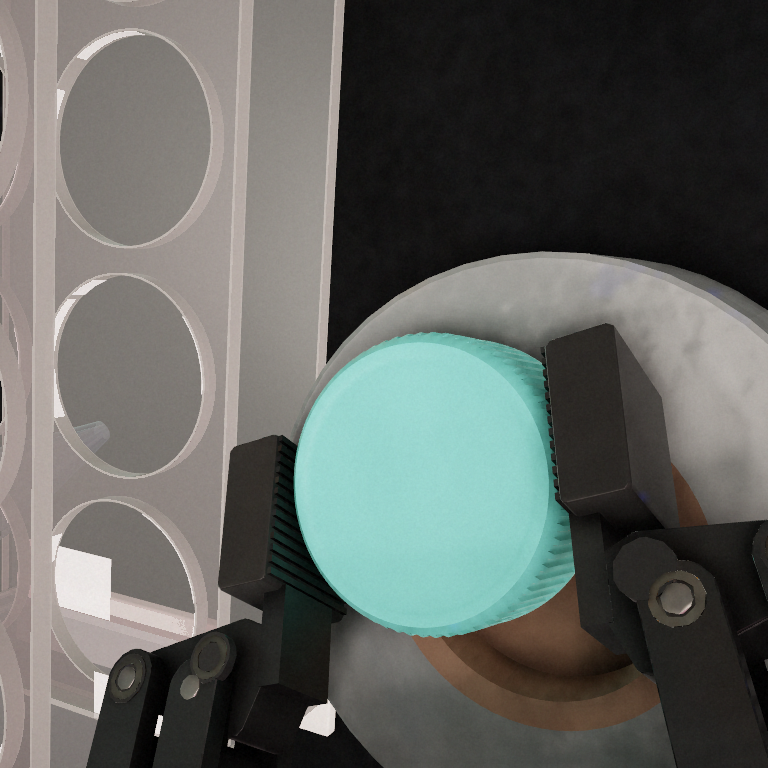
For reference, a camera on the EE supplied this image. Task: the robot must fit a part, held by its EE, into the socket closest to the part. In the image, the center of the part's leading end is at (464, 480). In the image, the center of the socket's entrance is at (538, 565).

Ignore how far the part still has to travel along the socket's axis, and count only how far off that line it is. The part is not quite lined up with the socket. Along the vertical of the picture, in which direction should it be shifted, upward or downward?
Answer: Downward
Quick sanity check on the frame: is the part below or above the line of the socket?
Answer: Above
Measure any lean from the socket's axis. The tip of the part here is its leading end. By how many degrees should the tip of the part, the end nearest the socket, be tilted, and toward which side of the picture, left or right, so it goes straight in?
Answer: 3.5° to the left
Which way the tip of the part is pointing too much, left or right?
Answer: It points too much to the right.
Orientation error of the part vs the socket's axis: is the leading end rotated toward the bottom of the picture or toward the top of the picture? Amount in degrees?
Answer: Down, 9.7°
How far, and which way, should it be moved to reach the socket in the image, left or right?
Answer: 7.8 mm right
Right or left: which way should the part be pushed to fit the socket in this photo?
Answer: It should be pushed to the right.
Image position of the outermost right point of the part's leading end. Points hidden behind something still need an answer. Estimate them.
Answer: (603, 495)
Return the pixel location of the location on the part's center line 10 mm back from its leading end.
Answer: (428, 482)
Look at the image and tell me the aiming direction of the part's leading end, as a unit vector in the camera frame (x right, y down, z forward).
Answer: [0.48, 0.07, 0.87]
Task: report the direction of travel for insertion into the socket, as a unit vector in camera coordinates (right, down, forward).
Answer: [0.43, -0.10, 0.90]
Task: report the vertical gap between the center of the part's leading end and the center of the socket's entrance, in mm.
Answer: 5.9 mm
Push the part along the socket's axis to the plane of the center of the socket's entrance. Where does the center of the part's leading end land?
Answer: (480, 471)
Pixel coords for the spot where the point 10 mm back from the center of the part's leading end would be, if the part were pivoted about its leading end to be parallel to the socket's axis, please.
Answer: (432, 498)
